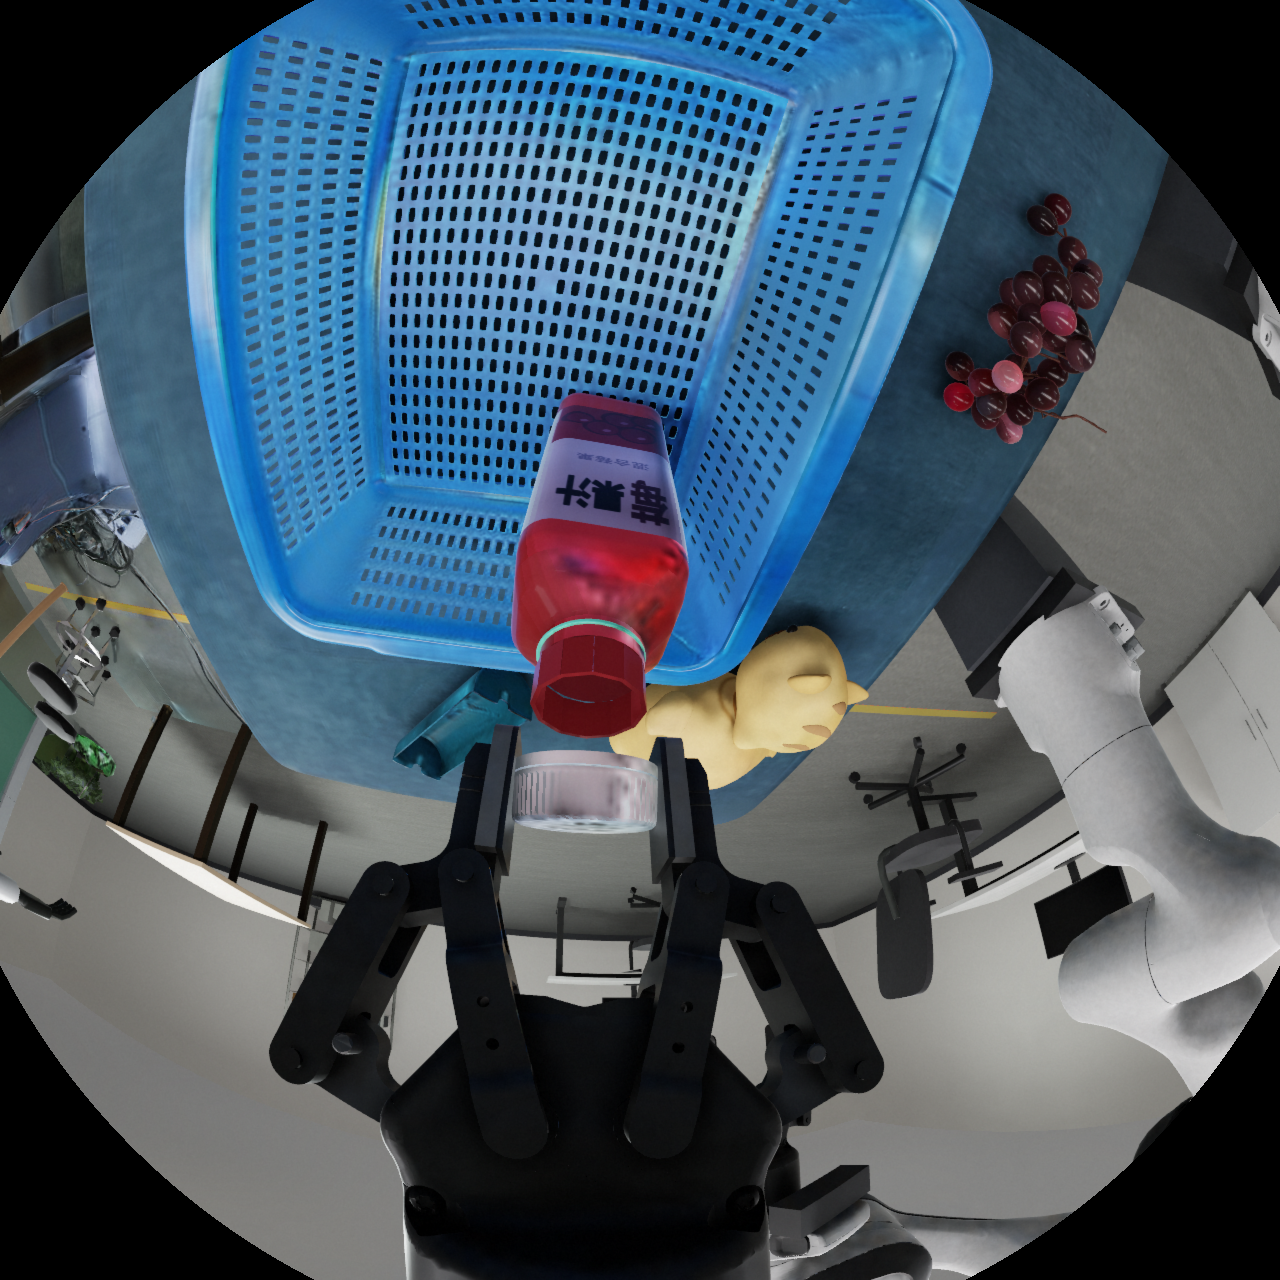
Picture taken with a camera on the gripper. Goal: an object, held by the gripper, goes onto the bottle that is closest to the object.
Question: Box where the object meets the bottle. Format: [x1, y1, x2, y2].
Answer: [440, 610, 690, 860]
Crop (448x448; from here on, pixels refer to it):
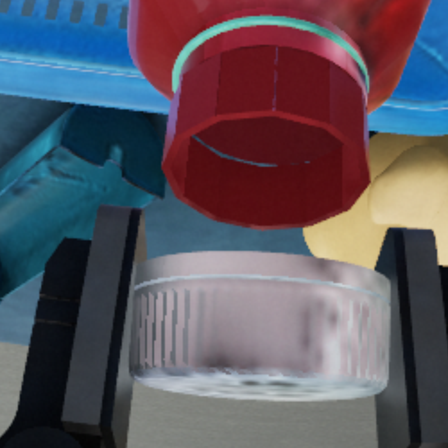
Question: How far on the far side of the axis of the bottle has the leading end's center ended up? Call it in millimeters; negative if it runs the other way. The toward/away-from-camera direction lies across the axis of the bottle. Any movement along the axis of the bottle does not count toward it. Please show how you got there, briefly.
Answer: Leading end at (261, 283), bottle at (266, 175)
Gap along the axis ≈ 17.7 mm
Pushed straight on, it lands at (265, 189)
Its miss has a component of 13.8 px to the far side
Scale that way ≈ 3.41 px/mm
Offset = 13.8 / 3.41 = 4.0 mm
Answer: 4.0
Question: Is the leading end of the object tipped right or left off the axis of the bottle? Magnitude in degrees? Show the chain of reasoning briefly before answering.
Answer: Leading end at (261, 283)
10 mm back along its center line: (259, 346)
If it were straight, that would be at (259, 341)
The difference has a component of 0.4 px left
At about 6.62 px/mm, that's 0.4 / 6.62 = 0.1 mm
Its tail end leans asin(0.1 / 10) = 1° that way, so its leading end points right
Answer: Right, 1°
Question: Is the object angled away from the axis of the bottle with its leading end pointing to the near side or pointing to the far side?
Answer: Near side
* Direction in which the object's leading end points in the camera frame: [0.01, -0.89, 0.46]
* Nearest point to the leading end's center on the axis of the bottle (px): (262, 271)
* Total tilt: 16°
